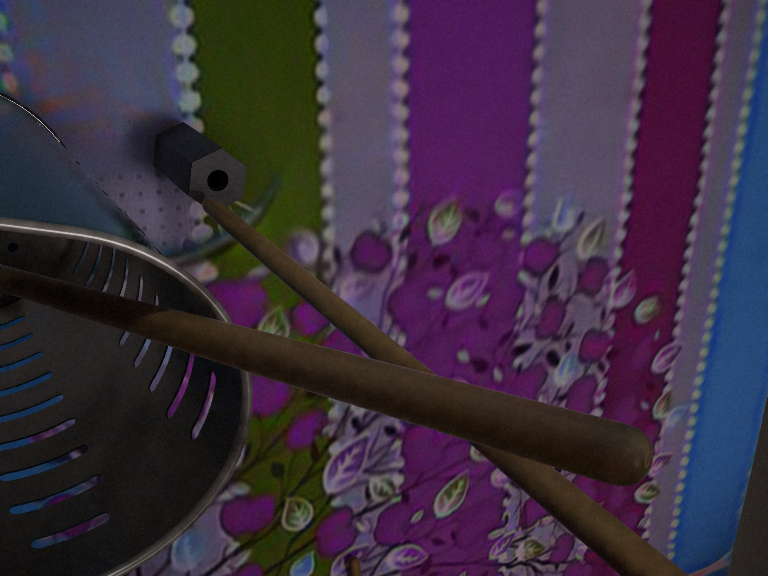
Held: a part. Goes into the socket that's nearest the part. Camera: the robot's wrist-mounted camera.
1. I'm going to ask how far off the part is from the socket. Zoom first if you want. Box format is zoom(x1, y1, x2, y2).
zoom(150, 150, 250, 250)
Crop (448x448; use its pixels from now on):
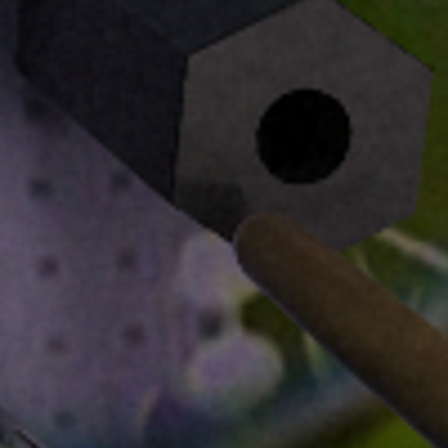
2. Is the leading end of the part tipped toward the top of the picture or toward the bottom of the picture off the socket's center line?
up
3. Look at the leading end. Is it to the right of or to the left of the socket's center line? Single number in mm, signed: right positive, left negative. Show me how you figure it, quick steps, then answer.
Leading end at [255, 235], socket at [304, 137]
Gap along the axis ≈ 4.4 mm
Pushed straight in, it lands at [234, 217]
Its miss has a component of 77.0 px left
Scale that way ≈ 14.44 px/mm
Offset = 77.0 / 14.44 = 5.3 mm
Final answer: -5.3
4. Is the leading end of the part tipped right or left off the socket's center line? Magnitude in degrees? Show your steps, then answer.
Leading end at [255, 235]
10 mm back along its center line: [322, 291]
If it were straight, that would be at [306, 279]
The difference has a component of 16.1 px right
At about 15.03 px/mm, that's 16.1 / 15.03 = 1.1 mm
Its rear end leans asin(1.1 / 10) = 6° that way, so its leading end points left
Final answer: 6° left
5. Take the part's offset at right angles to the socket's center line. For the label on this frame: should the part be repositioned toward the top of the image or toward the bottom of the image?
Top
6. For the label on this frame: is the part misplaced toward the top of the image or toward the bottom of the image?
Bottom
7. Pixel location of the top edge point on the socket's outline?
[300, 88]
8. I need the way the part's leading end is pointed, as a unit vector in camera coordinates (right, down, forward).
[-0.58, -0.43, 0.70]
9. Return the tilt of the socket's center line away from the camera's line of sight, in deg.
24
